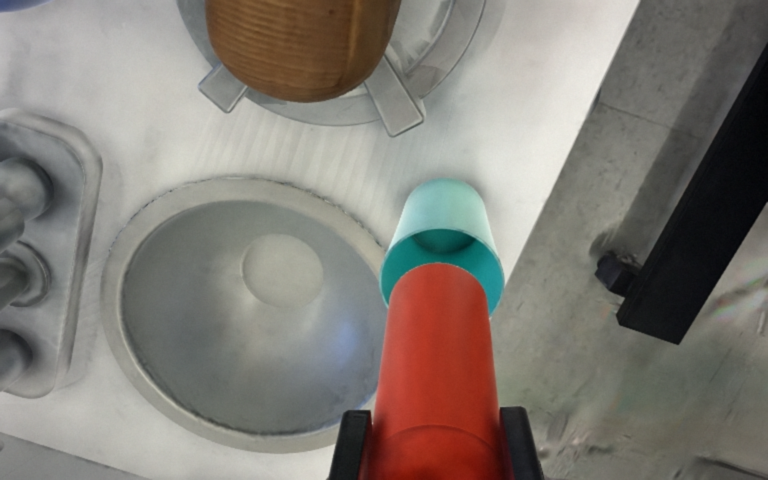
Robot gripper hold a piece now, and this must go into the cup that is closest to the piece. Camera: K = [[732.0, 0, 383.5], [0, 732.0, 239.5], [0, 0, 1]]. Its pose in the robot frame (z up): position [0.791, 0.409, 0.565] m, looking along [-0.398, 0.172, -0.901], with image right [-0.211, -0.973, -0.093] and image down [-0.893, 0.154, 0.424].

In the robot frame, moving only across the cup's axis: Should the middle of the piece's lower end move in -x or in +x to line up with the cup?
-x

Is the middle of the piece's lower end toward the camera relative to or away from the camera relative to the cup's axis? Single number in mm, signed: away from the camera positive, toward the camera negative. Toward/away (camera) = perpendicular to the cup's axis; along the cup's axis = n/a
-7

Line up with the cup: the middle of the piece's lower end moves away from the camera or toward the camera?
Away

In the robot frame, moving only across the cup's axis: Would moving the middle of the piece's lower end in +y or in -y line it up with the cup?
+y

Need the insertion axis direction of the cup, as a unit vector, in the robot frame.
[0.00, 0.00, -1.00]

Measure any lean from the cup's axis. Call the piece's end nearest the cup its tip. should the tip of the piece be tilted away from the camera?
yes

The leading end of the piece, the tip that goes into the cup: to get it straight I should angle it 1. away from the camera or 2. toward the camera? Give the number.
1

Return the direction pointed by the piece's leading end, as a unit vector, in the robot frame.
[0.03, 0.01, -1.00]
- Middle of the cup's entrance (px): (441, 283)
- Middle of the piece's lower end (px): (438, 303)
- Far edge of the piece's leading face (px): (436, 344)
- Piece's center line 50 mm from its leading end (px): (436, 394)
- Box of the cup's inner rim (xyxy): [381, 229, 502, 335]
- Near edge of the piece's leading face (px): (440, 261)
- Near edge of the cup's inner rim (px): (444, 228)
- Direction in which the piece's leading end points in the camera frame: [0.07, -0.45, 0.89]
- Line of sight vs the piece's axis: 32°
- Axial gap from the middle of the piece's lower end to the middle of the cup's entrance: 28 mm
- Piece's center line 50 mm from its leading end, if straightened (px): (433, 390)
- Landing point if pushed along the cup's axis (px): (440, 267)
